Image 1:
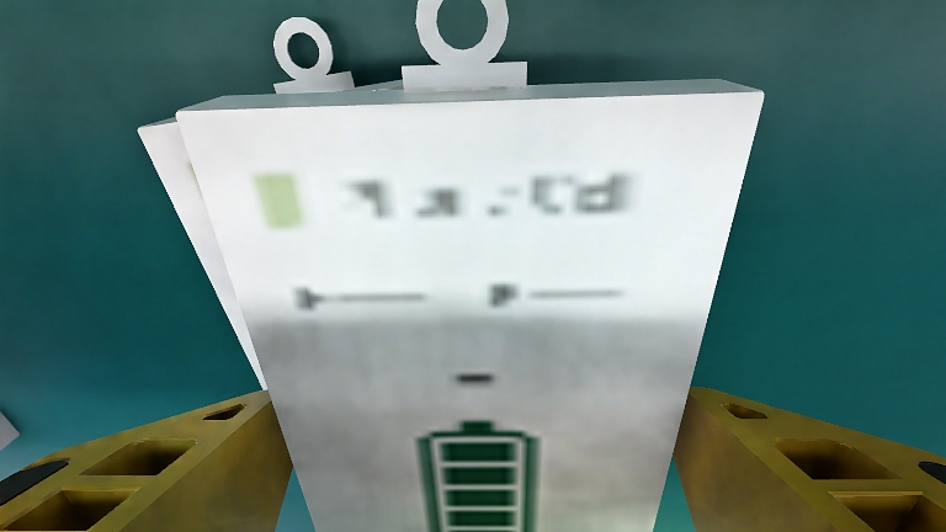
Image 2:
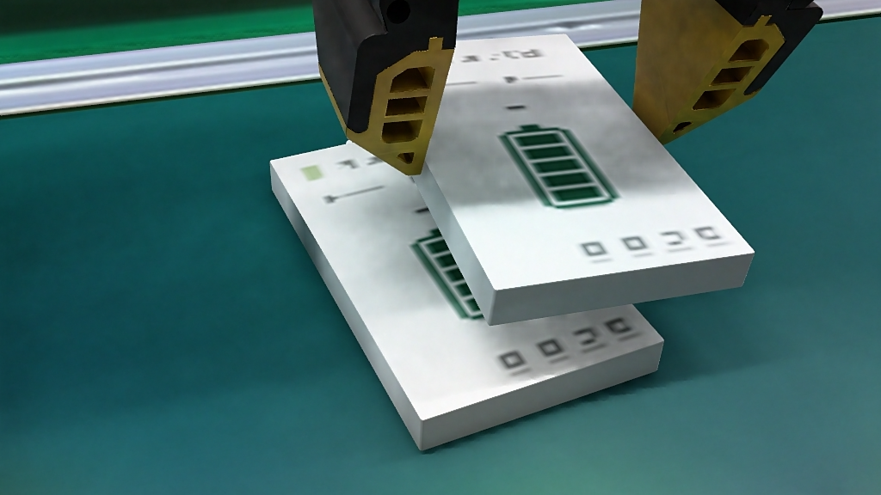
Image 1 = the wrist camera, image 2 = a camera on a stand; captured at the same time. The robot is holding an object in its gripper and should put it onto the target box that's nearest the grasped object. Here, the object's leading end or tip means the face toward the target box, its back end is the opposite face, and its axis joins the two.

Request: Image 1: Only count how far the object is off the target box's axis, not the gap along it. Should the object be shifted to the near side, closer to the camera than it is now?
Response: No
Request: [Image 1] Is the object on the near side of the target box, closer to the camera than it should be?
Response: Yes
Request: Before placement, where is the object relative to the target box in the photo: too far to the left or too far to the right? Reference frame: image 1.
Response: It's too far to the right.
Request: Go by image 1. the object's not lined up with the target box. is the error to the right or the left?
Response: to the right
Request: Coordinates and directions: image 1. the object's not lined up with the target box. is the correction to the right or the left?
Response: to the left
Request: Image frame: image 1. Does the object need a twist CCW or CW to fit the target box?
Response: It needs a 7° twist CCW.
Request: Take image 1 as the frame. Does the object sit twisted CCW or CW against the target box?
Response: It sits twisted 7° CW.
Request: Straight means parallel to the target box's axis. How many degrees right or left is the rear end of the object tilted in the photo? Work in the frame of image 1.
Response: 3° right.
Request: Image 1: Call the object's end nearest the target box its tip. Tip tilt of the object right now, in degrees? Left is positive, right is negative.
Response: +3°
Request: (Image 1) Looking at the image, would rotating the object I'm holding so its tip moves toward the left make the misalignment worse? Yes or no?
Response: Yes
